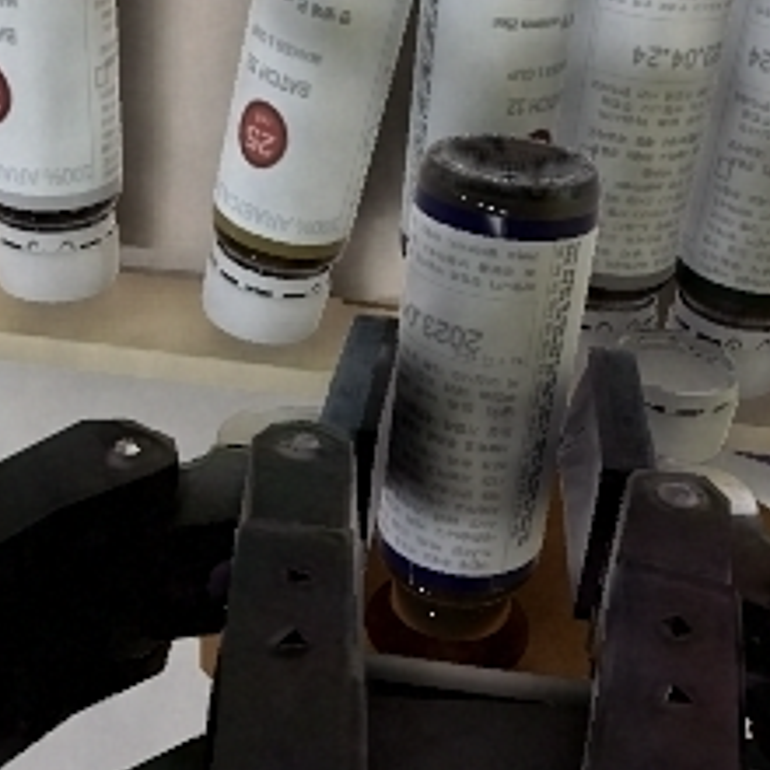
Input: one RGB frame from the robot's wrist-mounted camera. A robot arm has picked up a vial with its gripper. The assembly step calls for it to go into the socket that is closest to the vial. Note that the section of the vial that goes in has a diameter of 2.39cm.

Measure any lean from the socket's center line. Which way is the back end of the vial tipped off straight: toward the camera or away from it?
The back end is tipped away from the camera.
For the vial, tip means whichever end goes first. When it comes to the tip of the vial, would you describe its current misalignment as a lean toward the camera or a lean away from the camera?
Toward
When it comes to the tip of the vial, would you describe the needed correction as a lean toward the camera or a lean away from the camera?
Away
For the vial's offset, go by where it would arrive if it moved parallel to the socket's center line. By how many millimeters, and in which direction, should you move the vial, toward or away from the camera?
4 mm toward the camera
